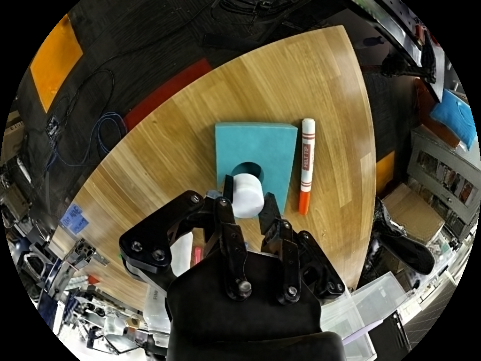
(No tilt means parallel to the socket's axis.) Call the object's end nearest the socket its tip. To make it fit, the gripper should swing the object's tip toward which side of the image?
Left
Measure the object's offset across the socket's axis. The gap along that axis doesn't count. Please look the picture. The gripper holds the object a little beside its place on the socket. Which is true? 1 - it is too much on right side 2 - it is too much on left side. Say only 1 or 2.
2
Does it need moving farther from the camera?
No.
